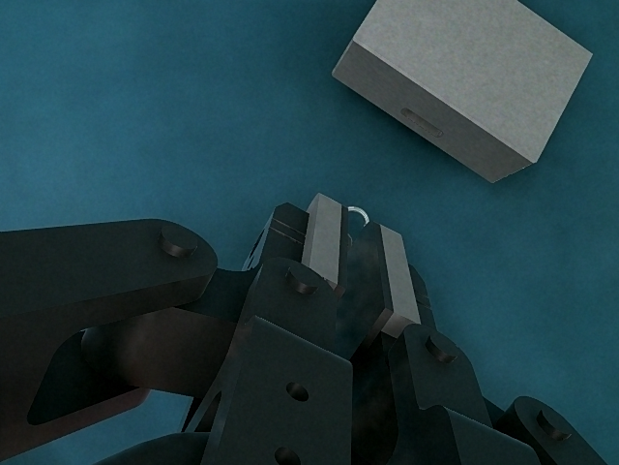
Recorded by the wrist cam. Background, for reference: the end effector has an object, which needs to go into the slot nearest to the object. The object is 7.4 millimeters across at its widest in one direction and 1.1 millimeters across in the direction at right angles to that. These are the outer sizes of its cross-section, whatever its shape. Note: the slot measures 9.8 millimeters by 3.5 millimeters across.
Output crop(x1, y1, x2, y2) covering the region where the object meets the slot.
crop(320, 80, 540, 300)
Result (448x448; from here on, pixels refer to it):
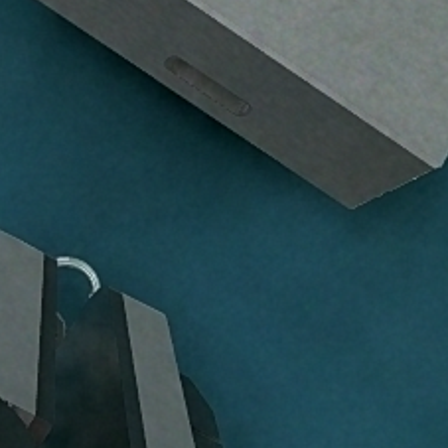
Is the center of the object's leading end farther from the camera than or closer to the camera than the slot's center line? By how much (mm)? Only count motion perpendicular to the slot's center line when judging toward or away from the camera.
closer, 0.6 mm
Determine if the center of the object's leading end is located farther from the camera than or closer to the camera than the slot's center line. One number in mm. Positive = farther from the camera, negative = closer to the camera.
-0.6
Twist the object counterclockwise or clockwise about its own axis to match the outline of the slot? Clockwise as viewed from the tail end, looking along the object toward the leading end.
counterclockwise
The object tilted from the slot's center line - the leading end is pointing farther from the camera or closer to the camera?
closer
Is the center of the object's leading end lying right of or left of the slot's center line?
left
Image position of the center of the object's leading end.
(83, 261)
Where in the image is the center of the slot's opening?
(207, 86)
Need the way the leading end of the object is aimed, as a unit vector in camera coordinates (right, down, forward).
[0.51, -0.83, -0.22]
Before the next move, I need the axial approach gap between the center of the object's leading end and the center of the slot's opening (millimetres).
24.6 mm
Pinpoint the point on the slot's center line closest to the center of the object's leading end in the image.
(98, 272)
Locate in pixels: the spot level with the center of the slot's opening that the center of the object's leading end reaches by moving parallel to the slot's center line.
(193, 75)
